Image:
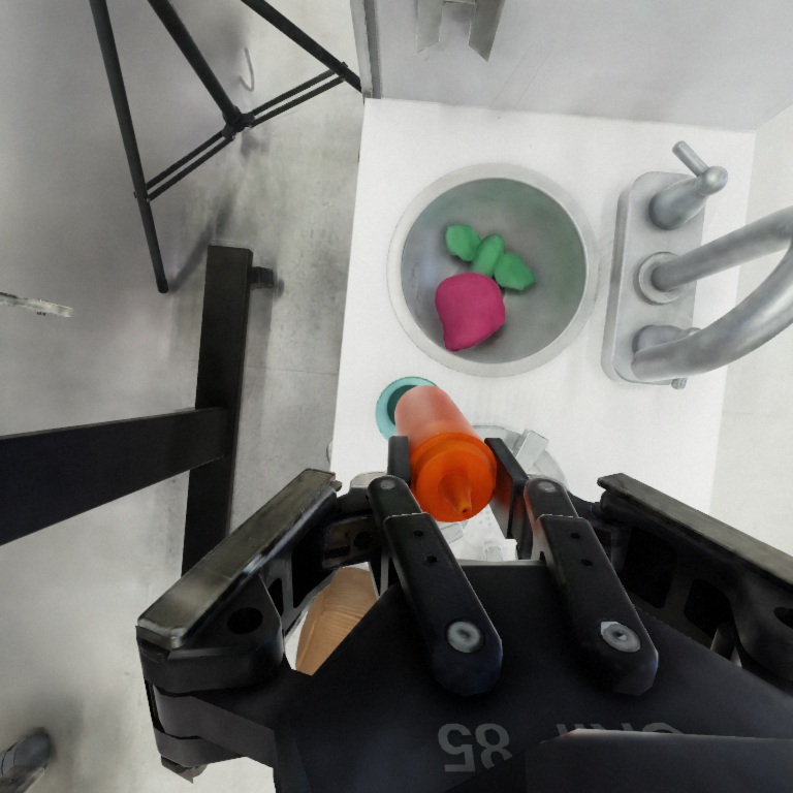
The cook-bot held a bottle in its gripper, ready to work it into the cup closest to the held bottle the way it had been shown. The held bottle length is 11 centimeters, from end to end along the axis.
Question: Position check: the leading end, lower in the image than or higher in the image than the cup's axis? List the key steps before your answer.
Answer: Leading end at (424, 414), cup at (412, 413)
Gap along the axis ≈ 32.2 mm
Pushed straight in, it lands at (422, 410)
Its miss has a component of 3.1 px up in the image
Scale that way ≈ 1.59 px/mm
Offset = 3.1 / 1.59 = 1.9 mm
Final answer: Higher
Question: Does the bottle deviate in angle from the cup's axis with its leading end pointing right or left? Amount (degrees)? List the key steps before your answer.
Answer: Leading end at (424, 414)
50 mm back along its center line: (437, 445)
If it were straight, that would be at (430, 422)
The difference has a component of 7.1 px right
At about 2.3 px/mm, that's 7.1 / 2.3 = 3.1 mm
Its rear end leans asin(3.1 / 50) = 4° that way, so its leading end points left
Final answer: Left, 4°
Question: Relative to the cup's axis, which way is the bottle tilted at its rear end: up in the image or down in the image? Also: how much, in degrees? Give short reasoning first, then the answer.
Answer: Leading end at (424, 414)
50 mm back along its center line: (437, 445)
If it were straight, that would be at (430, 422)
The difference has a component of 23.6 px down in the image
At about 2.29 px/mm, that's 23.6 / 2.29 = 10.3 mm
Its rear end leans asin(10.3 / 50) = 12° that way, so its leading end points up in the image
Final answer: Down, 12°
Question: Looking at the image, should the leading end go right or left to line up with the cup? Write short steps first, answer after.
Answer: Leading end at (424, 414), cup at (412, 413)
Gap along the axis ≈ 32.2 mm
Pushed straight in, it lands at (422, 410)
Its miss has a component of 9.7 px right
Scale that way ≈ 1.59 px/mm
Offset = 9.7 / 1.59 = 6.1 mm
Final answer: Left
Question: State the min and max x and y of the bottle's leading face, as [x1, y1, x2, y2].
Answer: [394, 384, 455, 443]
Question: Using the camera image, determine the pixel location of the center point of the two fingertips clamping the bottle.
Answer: (443, 458)
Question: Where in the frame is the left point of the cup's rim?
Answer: (376, 413)
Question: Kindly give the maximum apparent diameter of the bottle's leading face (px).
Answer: 61 px
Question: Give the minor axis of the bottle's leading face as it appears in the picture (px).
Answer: 58 px
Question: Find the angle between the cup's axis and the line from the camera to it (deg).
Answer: 4°
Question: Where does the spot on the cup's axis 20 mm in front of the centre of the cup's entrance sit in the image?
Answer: (413, 416)
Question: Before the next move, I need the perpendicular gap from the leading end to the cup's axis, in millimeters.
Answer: 6.4 mm
